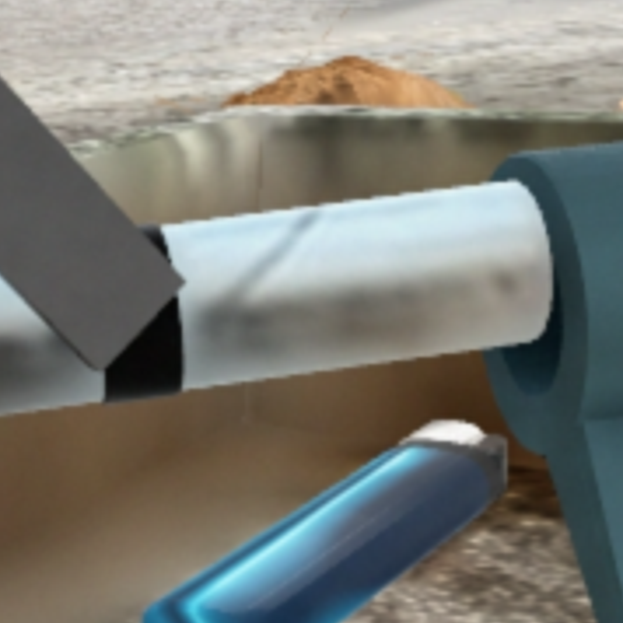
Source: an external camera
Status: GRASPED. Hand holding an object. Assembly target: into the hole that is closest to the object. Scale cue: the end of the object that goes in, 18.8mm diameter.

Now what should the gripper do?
Shift the object 5.3 mm toward the bottom of the picture and 2.6 mm further from the camera. Then guide it straight in.
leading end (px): [522, 261]
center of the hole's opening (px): [525, 306]
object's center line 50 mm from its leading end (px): [99, 319]
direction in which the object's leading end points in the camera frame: [0.99, -0.14, 0.09]
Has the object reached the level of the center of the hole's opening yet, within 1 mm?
yes
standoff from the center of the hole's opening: 0.9 mm
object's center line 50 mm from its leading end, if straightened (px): [98, 306]
